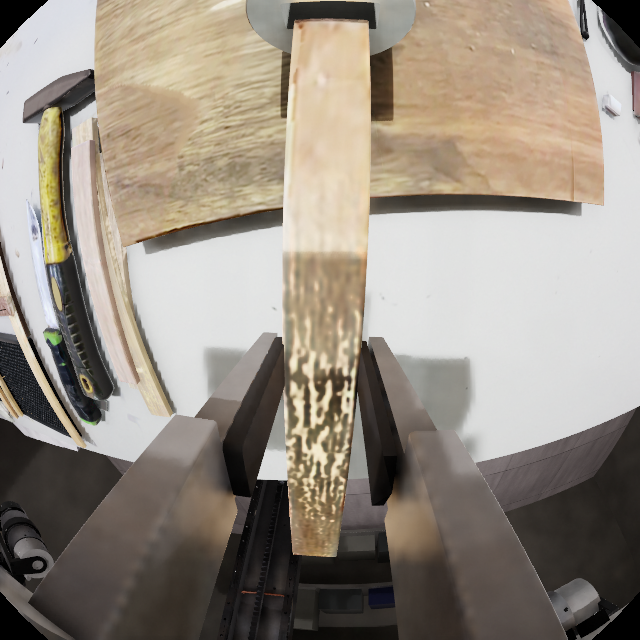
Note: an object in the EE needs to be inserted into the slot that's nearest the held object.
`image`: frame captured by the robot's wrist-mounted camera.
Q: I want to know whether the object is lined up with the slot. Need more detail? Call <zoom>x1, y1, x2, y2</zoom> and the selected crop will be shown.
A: <zoom>190, 0, 480, 290</zoom>
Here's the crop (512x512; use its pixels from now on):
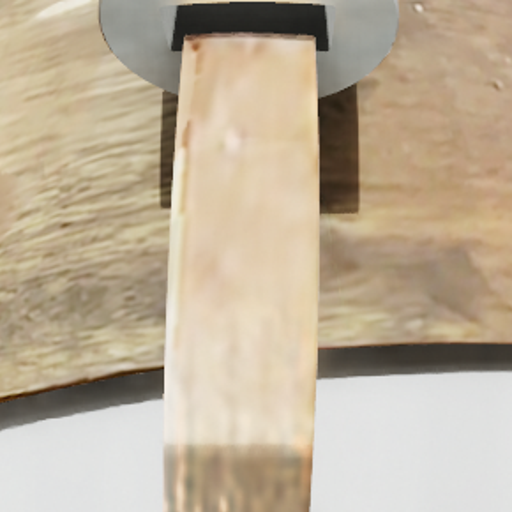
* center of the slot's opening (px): (248, 25)
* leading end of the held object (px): (249, 41)
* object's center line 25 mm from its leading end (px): (246, 156)
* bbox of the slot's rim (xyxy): [158, 5, 336, 51]
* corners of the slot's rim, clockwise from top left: (158, 6), (336, 5), (330, 51), (169, 51)
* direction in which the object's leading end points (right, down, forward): [0.03, -0.96, -0.28]
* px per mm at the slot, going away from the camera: 4.1
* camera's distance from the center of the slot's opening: 9.5 cm
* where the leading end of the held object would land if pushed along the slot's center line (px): (249, 40)
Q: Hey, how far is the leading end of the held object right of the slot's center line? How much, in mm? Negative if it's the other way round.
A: 0.3
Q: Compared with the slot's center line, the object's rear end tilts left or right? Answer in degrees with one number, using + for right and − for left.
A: 0.2
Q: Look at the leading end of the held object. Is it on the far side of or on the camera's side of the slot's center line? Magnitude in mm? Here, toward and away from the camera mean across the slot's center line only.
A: 3.6 mm to the far side
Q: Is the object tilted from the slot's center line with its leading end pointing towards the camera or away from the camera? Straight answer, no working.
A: towards
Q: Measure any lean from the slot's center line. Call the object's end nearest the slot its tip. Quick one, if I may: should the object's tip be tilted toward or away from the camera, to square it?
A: Away
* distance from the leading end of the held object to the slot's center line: 3.6 mm
